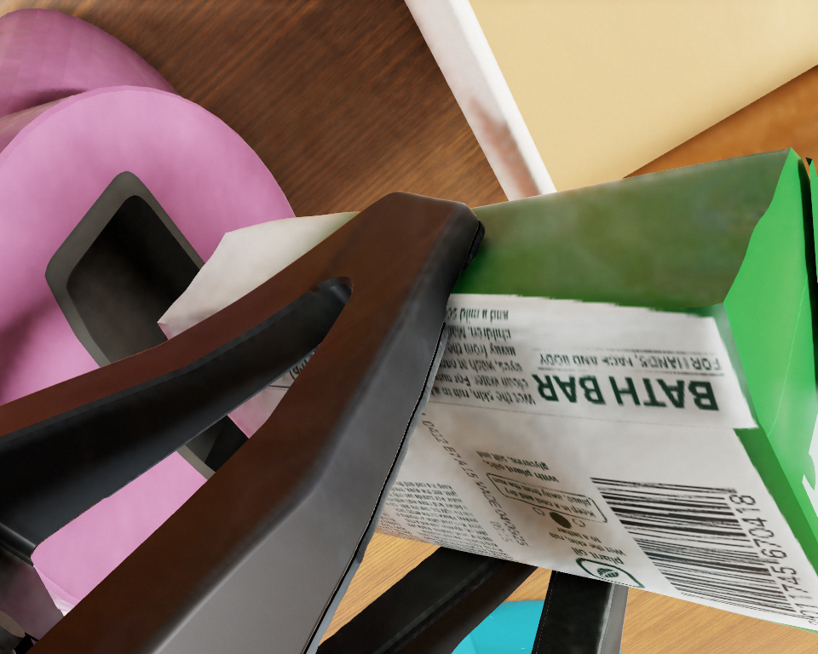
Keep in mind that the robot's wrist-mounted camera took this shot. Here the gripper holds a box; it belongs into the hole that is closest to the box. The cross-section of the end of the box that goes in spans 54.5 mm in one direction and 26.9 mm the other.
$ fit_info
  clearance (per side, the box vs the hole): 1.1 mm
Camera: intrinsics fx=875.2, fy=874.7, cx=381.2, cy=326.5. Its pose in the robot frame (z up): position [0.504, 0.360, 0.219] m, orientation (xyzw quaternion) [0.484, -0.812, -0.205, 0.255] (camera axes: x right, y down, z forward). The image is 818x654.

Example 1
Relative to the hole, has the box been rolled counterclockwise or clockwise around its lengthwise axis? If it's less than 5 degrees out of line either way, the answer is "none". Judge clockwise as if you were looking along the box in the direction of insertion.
none
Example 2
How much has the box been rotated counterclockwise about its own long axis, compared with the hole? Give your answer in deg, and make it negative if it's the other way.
-0.4
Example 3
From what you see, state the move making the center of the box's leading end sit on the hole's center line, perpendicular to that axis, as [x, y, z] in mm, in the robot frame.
[2.9, -4.1, -6.5]
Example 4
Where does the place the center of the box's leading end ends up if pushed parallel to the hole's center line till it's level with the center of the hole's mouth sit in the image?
(178,392)
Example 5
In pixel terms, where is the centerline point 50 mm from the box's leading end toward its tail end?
(540,403)
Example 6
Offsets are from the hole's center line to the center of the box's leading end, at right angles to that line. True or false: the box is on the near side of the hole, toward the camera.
True
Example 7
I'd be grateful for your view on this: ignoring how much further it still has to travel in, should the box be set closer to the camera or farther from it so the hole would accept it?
farther
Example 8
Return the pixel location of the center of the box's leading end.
(290,387)
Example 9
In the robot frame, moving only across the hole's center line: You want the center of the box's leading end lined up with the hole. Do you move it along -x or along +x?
+x
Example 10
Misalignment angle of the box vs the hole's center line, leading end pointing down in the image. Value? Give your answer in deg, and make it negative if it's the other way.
-3.6
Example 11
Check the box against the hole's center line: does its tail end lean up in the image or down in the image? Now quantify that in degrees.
Down, 3.6 degrees
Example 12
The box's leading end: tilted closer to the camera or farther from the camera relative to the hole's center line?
Farther
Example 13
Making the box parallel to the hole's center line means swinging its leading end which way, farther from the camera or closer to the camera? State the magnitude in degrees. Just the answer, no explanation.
Closer, 14.9 degrees
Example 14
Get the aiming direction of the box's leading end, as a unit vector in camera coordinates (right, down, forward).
[-0.72, 0.01, 0.70]
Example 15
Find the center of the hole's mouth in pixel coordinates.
(187,350)
